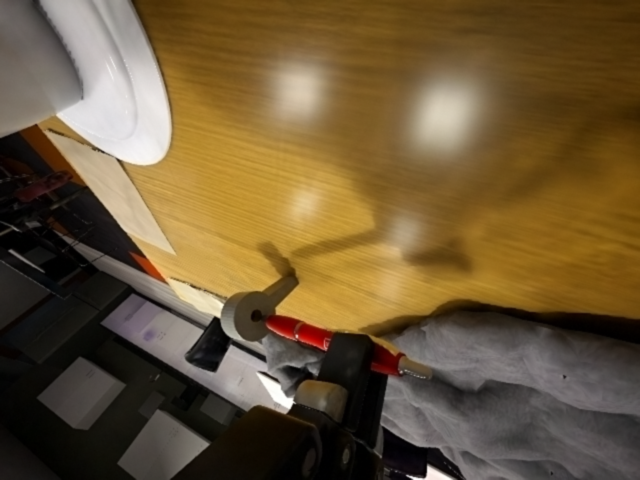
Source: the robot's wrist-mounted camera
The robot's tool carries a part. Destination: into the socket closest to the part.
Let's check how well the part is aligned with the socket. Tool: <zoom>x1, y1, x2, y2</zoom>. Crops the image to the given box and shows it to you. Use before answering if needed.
<zoom>210, 260, 310, 360</zoom>
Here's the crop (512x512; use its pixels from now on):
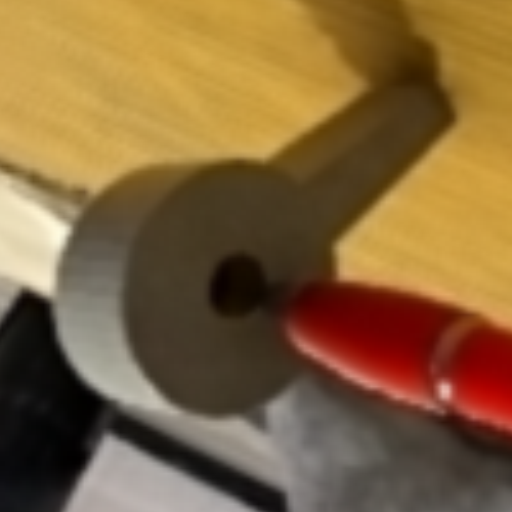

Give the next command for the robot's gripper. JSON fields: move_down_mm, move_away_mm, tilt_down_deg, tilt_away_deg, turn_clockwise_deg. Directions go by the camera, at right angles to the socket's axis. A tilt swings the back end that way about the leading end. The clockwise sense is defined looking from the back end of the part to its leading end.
{"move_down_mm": -1.3, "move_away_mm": 2.0, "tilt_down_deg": -6, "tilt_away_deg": 3, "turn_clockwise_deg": 0}

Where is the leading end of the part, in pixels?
[267, 297]

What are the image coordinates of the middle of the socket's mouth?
[238, 286]

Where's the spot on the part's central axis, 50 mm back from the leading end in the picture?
[459, 361]

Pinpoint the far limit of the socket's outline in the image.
[265, 288]

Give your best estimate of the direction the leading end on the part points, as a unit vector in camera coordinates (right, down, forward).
[-0.68, 0.07, 0.73]

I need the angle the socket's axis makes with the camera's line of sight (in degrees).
33 degrees

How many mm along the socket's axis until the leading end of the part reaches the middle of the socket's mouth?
12 mm

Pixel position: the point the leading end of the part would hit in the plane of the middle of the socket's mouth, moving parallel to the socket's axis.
[226, 293]

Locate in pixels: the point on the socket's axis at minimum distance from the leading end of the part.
[279, 289]

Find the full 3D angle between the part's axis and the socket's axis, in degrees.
7 degrees
